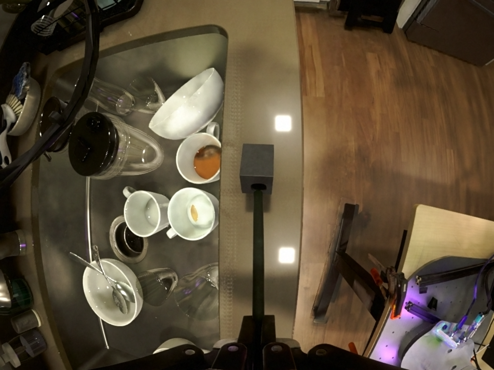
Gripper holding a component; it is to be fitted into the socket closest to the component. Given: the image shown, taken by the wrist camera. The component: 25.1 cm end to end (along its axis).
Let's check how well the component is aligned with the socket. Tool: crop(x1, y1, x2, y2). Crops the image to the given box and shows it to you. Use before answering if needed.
crop(220, 160, 320, 260)
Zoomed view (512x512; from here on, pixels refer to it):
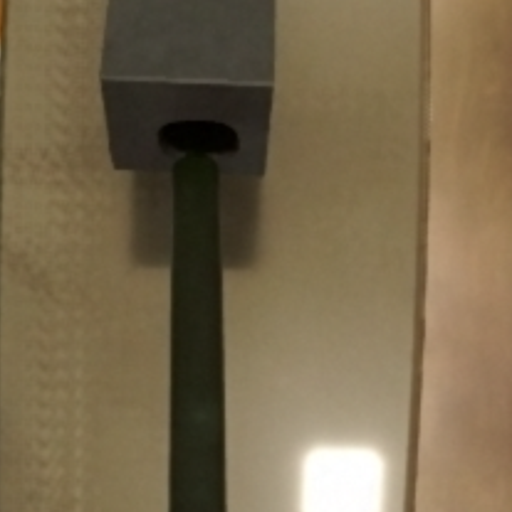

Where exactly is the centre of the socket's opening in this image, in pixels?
[198, 141]

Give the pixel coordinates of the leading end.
[195, 166]

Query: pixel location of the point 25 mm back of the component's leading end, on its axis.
[196, 294]

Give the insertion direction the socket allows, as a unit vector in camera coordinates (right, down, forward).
[0.08, -0.86, 0.51]

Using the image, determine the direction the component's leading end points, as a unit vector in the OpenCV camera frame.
[0.02, -0.73, 0.68]

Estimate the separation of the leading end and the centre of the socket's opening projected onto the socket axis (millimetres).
2.9

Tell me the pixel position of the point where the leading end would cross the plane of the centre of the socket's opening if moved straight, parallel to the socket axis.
[196, 151]

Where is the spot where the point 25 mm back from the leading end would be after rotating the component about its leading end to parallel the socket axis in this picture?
[186, 310]

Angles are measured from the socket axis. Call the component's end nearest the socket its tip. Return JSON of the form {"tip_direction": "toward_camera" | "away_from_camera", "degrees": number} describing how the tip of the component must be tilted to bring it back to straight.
{"tip_direction": "toward_camera", "degrees": 11.8}

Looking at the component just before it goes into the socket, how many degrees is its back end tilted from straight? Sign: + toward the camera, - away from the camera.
+11.8°

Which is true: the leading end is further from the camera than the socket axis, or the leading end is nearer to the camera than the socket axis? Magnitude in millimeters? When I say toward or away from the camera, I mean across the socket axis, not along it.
3.0 mm further

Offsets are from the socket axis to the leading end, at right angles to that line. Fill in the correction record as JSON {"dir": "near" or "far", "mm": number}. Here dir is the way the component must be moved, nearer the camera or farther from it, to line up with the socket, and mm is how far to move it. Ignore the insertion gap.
{"dir": "near", "mm": 3.0}

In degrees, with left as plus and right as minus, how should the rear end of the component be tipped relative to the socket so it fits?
+3.1°
